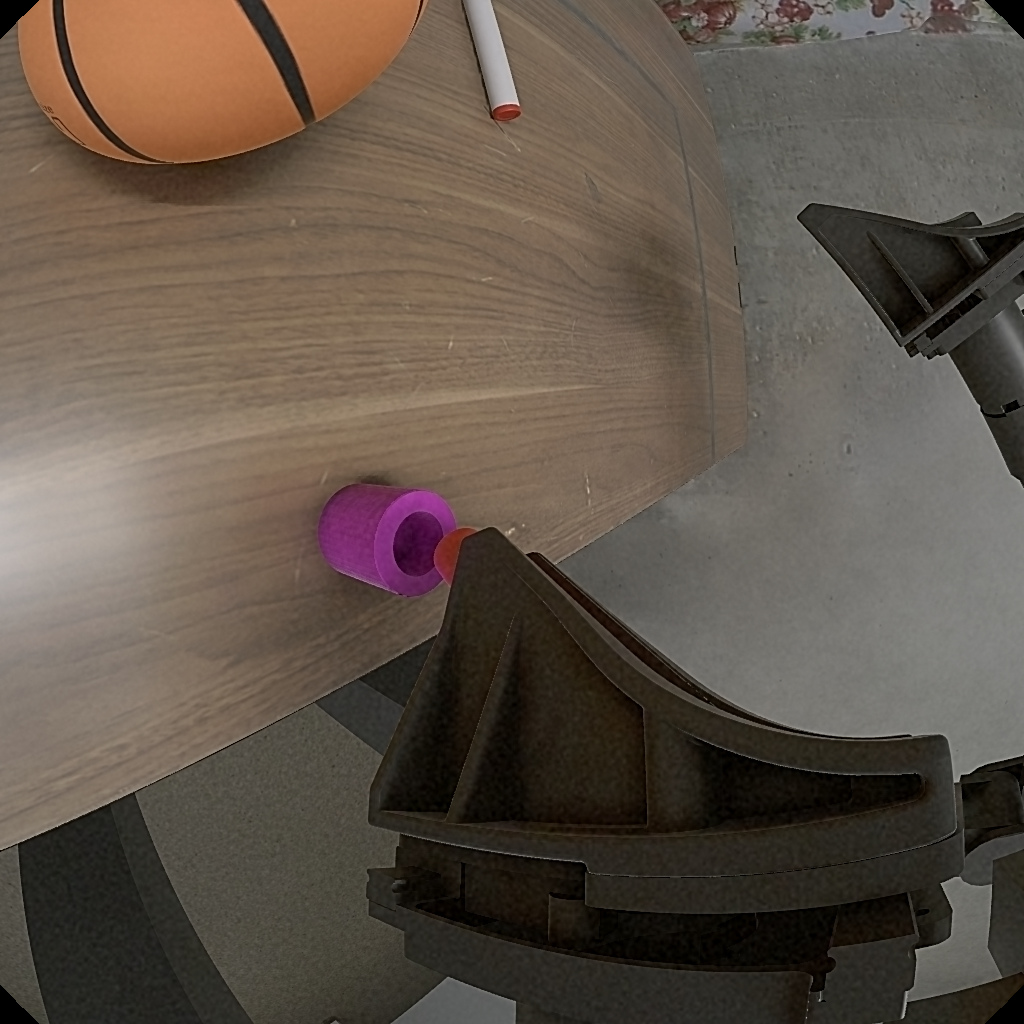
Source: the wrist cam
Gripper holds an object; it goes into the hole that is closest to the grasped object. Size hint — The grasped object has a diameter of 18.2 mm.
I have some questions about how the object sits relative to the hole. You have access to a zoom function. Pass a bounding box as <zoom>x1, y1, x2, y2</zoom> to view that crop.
<zoom>370, 490, 520, 640</zoom>
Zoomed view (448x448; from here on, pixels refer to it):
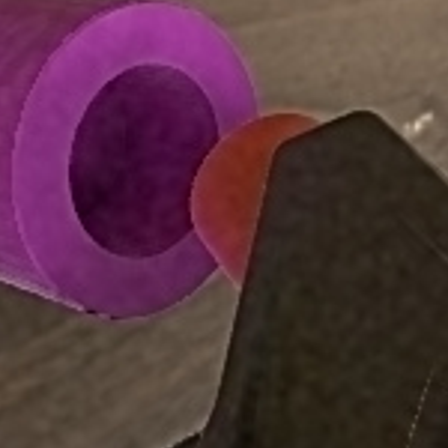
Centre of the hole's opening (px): (147, 161)
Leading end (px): (267, 186)
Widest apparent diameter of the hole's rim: 198 px
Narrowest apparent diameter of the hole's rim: 148 px
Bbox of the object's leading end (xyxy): [188, 111, 343, 257]
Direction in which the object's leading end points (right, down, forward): [-0.49, -0.44, 0.75]
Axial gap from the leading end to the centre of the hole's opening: 19.0 mm
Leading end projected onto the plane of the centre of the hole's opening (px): (152, 160)

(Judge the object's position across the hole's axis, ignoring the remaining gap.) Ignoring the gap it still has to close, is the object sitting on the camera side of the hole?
No

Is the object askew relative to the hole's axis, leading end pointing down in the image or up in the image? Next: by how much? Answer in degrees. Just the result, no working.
Up, 23.6°

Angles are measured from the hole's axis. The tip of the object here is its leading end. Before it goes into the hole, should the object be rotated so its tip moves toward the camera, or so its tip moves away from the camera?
It should be rotated so its tip moves toward the camera.
